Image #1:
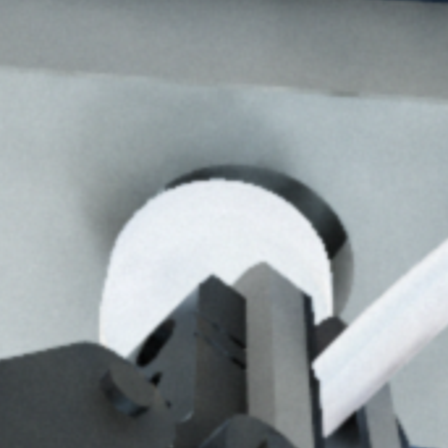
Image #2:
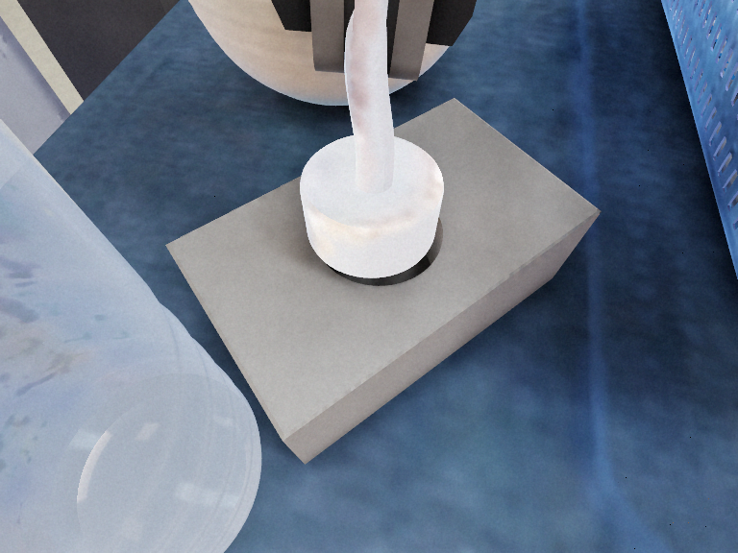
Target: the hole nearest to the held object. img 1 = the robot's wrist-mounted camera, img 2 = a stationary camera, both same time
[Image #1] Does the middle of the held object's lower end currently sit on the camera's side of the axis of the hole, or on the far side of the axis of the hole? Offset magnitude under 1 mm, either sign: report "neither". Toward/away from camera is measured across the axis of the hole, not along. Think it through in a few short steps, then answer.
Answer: Image #1: leading end at (220, 276), hole at (239, 267)
Image #2: leading end at (371, 229), hole at (378, 229)
Let g be the gap along the axis, d the offset away from image #1's camera, and s the offset to the right in image #1
s ≈ -2.5 mm
In image #1 it looks 1.6 mm out along the axis: 0.5 g + 0.86 d + 0.01 s = 1.6
In image #2 it looks 0.1 mm out along the axis: 0.6 g - 0.67 d + 0.44 s = 0.1
Solving: g = 2.5 mm, d = 0.4 mm
Final answer: neither
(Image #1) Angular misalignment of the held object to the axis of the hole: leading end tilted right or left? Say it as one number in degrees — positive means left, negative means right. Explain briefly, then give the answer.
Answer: Leading end at (220, 276)
10 mm back along its center line: (217, 310)
If it were straight, that would be at (214, 313)
The difference has a component of 3.2 px right
At about 7.41 px/mm, that's 3.2 / 7.41 = 0.4 mm
Its back end leans asin(0.4 / 10) = 2° that way, so its leading end points left
Final answer: 2
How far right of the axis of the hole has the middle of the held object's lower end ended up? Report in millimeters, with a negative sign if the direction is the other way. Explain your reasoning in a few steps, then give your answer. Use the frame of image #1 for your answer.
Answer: Leading end at (220, 276), hole at (239, 267)
Gap along the axis ≈ 2.4 mm
Pushed straight in, it lands at (221, 267)
Its miss has a component of 17.5 px left
Scale that way ≈ 7.1 px/mm
Offset = 17.5 / 7.1 = 2.5 mm
Final answer: -2.5
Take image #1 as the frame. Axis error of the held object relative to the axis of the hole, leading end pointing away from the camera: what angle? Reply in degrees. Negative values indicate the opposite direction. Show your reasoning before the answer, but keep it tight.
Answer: If it were straight, the held object would be seen about 31° from end-on
It's seen about 28° from end-on
Its back end leans 31 - 28 = 3° towards the camera, so its leading end points away from the camera
Final answer: 3
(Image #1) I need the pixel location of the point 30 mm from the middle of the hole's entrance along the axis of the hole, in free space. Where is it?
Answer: (222, 386)
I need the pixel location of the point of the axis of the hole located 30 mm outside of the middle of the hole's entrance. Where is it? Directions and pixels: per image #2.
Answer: (381, 135)
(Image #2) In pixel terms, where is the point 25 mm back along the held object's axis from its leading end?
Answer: (373, 145)
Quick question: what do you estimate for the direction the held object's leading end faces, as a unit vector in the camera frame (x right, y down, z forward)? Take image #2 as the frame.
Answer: [-0.01, 0.57, 0.82]
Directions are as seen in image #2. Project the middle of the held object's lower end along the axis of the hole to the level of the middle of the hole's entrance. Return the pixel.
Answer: (370, 235)
